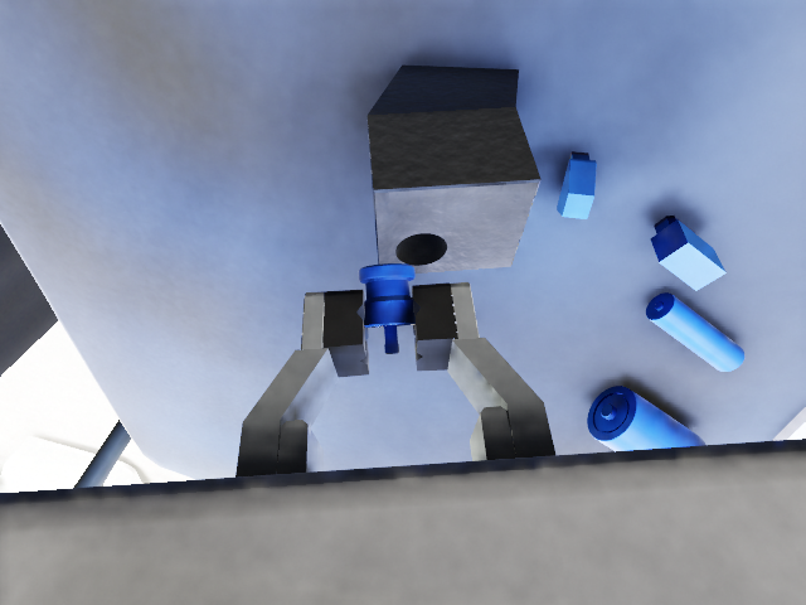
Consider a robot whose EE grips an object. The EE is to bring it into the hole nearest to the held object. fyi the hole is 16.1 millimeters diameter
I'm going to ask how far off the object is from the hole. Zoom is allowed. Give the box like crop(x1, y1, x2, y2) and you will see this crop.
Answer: crop(190, 30, 540, 380)
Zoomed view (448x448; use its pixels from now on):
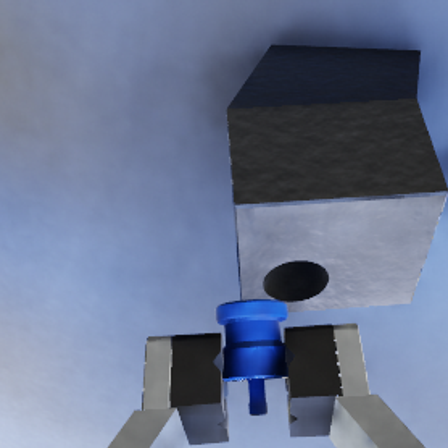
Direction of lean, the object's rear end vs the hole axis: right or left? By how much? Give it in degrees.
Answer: Left, 3 deg
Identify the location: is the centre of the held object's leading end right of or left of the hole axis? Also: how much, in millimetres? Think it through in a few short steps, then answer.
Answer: Leading end at [251, 305], hole at [296, 282]
Gap along the axis ≈ 16.9 mm
Pushed straight in, it lands at [245, 242]
Its miss has a component of 45.5 px left
Scale that way ≈ 4.33 px/mm
Offset = 45.5 / 4.33 = 10.5 mm
Final answer: Left, 10.5 mm
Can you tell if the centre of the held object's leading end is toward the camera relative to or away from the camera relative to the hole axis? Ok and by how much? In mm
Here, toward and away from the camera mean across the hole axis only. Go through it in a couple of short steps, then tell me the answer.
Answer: Leading end at [251, 305], hole at [296, 282]
Gap along the axis ≈ 16.9 mm
Pushed straight in, it lands at [245, 242]
Its miss has a component of 45.6 px toward the camera
Scale that way ≈ 2.8 px/mm
Offset = 45.6 / 2.8 = 16.3 mm
Final answer: Toward, 16.3 mm
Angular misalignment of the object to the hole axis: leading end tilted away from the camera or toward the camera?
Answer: Toward
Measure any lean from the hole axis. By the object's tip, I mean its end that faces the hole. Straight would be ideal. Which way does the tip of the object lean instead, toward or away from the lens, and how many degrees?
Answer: Toward the lens, 27°
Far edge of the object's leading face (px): [254, 310]
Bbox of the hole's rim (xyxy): [262, 260, 329, 301]
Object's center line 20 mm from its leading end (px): [257, 403]
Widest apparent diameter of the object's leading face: 72 px
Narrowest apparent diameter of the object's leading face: 11 px
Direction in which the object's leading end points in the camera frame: [-0.07, -0.99, 0.08]
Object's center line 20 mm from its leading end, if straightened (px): [259, 391]
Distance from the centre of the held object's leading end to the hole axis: 19.4 mm
